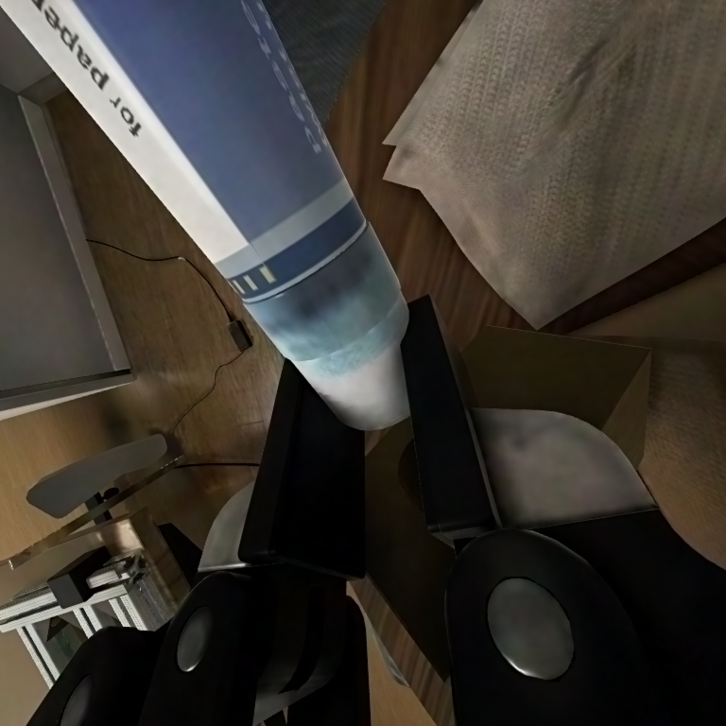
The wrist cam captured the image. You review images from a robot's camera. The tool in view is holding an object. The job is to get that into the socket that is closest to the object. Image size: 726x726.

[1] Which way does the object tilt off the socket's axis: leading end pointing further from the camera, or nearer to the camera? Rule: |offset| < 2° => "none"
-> none
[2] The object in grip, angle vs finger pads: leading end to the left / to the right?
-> Left
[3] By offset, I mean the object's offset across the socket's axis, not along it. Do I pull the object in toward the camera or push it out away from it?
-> Pull it in toward the camera, 4.9 mm.
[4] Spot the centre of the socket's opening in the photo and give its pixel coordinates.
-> (446, 463)
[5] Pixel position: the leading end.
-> (385, 388)
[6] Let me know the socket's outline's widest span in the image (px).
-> 107 px
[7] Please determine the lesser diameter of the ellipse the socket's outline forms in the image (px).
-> 95 px
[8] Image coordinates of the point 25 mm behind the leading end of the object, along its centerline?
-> (322, 289)
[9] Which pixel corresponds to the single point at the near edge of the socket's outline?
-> (476, 511)
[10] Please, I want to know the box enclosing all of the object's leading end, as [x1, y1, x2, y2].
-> [339, 352, 437, 434]
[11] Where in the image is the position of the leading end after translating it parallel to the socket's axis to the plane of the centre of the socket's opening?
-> (426, 455)
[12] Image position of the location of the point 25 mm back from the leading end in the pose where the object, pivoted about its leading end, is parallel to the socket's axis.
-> (324, 287)
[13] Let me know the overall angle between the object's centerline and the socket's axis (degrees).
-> 1°
